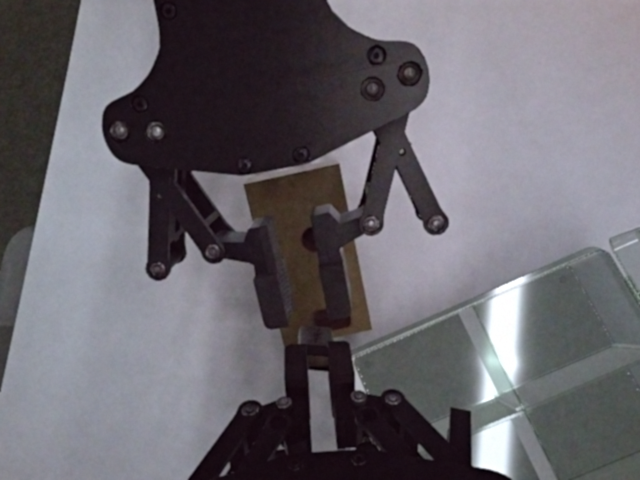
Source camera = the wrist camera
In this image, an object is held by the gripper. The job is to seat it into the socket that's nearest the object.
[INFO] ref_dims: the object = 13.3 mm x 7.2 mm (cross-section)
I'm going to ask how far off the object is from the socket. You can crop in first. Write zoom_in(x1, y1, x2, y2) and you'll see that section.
zoom_in(230, 240, 380, 390)
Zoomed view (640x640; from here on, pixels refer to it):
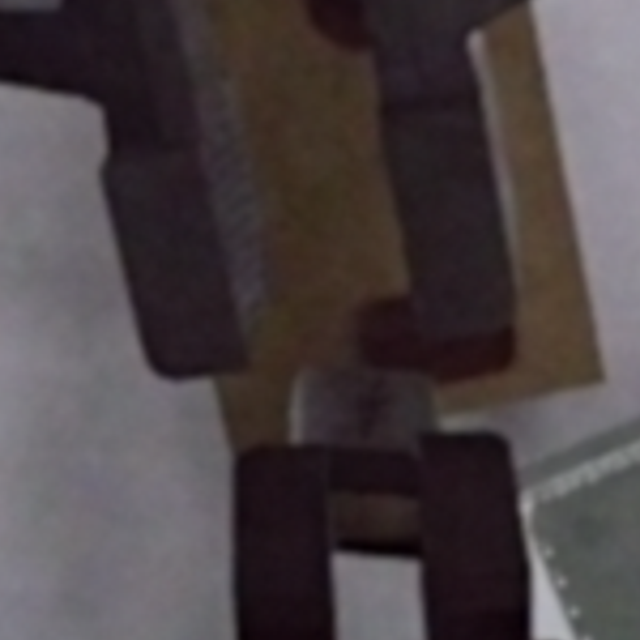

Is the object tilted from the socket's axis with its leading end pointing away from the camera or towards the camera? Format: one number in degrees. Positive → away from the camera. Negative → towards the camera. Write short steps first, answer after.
Leading end at [364, 403]
20 mm back along its center line: [374, 511]
If it were straight, that would be at [373, 507]
The difference has a component of 3.3 px away from the camera
At about 10.79 px/mm, that's 3.3 / 10.79 = 0.3 mm
Its back end leans asin(0.3 / 20) = 1° that way, so its leading end points towards the camera
Answer: -1

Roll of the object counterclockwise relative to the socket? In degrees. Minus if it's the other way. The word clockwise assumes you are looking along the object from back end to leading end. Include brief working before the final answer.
Across its leading end, its midline runs from [293, 396] to [434, 409]
Matched to the socket, that would run from [295, 417] to [433, 388]
So it's rolled about 19° clockwise
Answer: -19

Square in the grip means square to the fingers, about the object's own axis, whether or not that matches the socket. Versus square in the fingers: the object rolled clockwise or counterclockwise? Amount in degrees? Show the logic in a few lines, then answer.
Across its leading end, its midline runs from [293, 396] to [434, 409]
Square in the fingers, that would run from [293, 407] to [435, 398]
So it's rolled about 10° clockwise
Answer: 10 degrees clockwise

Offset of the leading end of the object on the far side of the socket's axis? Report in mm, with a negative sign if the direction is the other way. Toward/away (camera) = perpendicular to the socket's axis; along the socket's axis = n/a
-9.3

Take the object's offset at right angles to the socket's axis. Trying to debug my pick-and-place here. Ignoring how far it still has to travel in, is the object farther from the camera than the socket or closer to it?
Closer
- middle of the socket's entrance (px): [434, 337]
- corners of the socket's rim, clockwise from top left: [346, 307], [502, 273], [522, 368], [367, 401]
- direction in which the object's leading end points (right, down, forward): [-0.05, -0.26, 0.96]
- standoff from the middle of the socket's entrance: 33.2 mm
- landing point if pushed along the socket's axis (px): [352, 269]
